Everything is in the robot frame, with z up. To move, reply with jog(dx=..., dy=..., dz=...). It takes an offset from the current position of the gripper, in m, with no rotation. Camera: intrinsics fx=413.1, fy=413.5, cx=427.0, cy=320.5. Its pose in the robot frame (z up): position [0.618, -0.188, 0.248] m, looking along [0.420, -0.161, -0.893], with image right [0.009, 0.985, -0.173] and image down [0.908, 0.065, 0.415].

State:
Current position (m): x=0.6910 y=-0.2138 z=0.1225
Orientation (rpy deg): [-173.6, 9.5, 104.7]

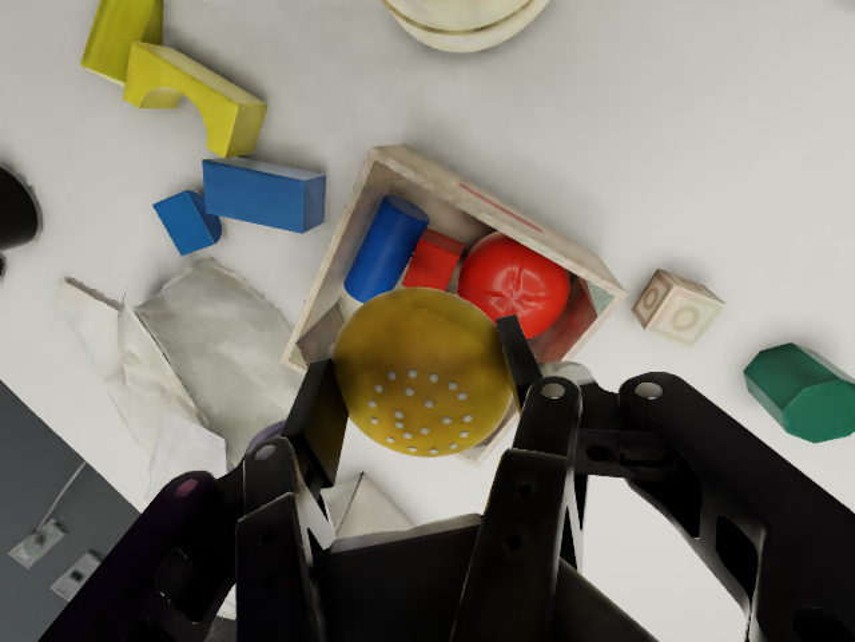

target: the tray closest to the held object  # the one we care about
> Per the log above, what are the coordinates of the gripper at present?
x=0.6910 y=-0.2138 z=0.1225
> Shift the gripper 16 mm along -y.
jog(dx=0.0000, dy=-0.0160, dz=0.0000)
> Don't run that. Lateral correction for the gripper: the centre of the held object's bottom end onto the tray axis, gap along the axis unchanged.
jog(dx=0.0126, dy=-0.0056, dz=0.0000)
